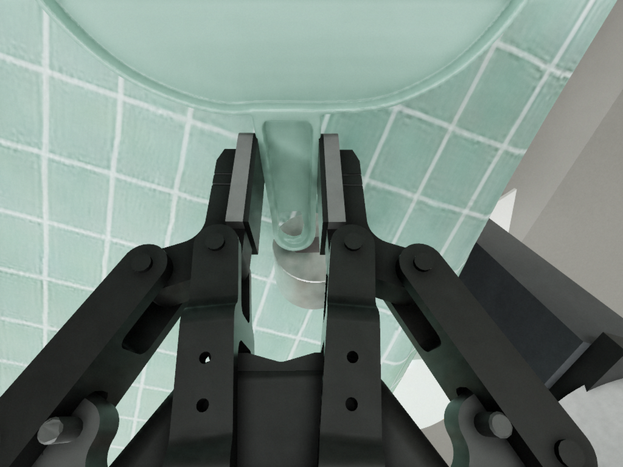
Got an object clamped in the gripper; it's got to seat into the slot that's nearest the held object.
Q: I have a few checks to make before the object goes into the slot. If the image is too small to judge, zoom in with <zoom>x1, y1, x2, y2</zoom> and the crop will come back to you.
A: <zoom>190, 110, 360, 280</zoom>
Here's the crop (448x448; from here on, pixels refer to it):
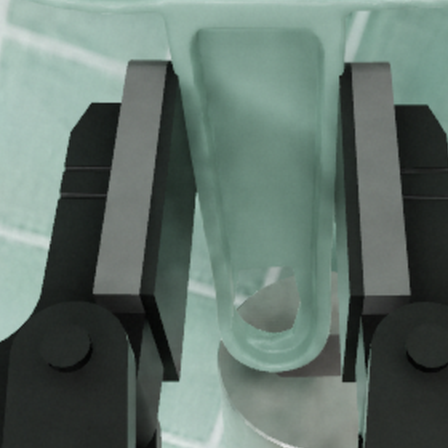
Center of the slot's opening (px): [329, 355]
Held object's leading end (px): [275, 356]
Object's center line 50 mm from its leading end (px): [264, 170]
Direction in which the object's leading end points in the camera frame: [-0.01, 0.58, 0.81]
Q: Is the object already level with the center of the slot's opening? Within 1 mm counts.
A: Yes
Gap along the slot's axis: 0.5 mm
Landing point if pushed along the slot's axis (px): [275, 358]
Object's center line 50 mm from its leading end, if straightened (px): [273, 164]
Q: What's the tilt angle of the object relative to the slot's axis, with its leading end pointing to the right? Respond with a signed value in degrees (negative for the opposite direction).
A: 1.5
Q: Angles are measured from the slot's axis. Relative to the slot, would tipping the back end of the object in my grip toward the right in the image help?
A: Yes
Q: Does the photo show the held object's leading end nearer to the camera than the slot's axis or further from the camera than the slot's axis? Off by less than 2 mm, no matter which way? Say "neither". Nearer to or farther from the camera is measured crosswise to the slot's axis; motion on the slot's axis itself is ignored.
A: neither
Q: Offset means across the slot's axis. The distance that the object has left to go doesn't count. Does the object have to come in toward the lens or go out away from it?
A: out
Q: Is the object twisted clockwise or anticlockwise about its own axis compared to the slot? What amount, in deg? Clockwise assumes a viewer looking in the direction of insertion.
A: Clockwise, 1.4°
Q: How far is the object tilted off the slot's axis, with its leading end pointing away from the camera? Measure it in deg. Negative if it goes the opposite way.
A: 1.5
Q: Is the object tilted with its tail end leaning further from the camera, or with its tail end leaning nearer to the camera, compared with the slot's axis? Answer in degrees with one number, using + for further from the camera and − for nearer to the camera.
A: -1.5
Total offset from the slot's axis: 10.6 mm
